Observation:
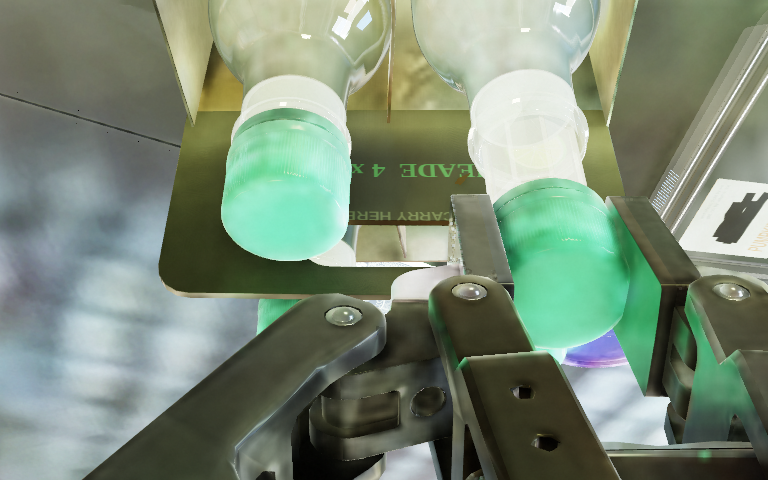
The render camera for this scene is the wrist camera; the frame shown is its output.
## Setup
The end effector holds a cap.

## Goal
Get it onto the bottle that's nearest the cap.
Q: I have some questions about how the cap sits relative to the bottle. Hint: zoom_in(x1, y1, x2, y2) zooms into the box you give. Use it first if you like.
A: zoom_in(460, 90, 690, 320)
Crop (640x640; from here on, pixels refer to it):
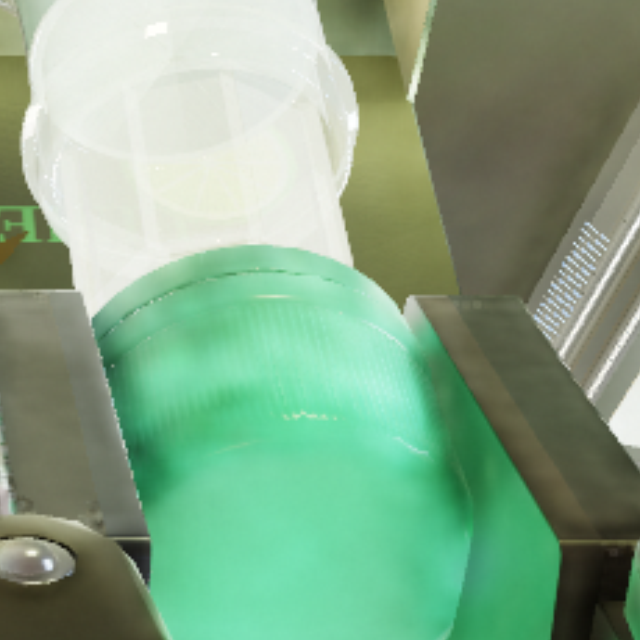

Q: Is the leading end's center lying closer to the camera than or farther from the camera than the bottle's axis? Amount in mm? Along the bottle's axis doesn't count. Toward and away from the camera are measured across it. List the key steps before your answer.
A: Leading end at [236, 393], bottle at [220, 326]
Gap along the axis ≈ 6.9 mm
Pushed straight on, it lands at [224, 322]
Its miss has a component of 3.3 px closer to the camera
Scale that way ≈ 9.2 px/mm
Offset = 3.3 / 9.2 = 0.4 mm
So: closer, 0.4 mm

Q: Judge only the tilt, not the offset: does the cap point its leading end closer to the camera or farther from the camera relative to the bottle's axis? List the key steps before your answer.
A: Leading end at [236, 393]
20 mm back along its center line: [282, 579]
If it were straight, that would be at [277, 625]
The difference has a component of 38.7 px closer to the camera
At about 8.98 px/mm, that's 38.7 / 8.98 = 4.3 mm
Its tail end leans asin(4.3 / 20) = 12° that way, so its leading end points farther from the camera
So: farther

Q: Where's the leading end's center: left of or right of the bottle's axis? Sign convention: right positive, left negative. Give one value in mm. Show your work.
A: Leading end at [236, 393], bottle at [220, 326]
Gap along the axis ≈ 6.9 mm
Pushed straight on, it lands at [224, 322]
Its miss has a component of 4.0 px right
Scale that way ≈ 14.04 px/mm
Offset = 4.0 / 14.04 = 0.3 mm
So: 0.3

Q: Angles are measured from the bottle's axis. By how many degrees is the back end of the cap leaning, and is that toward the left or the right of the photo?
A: 2°, toward the right.

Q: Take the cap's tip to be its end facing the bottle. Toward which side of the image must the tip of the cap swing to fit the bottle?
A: Right
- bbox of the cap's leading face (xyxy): [57, 242, 418, 532]
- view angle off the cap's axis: 37 degrees
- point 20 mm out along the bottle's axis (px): [258, 545]
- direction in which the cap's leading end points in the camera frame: [0.01, -0.60, 0.80]
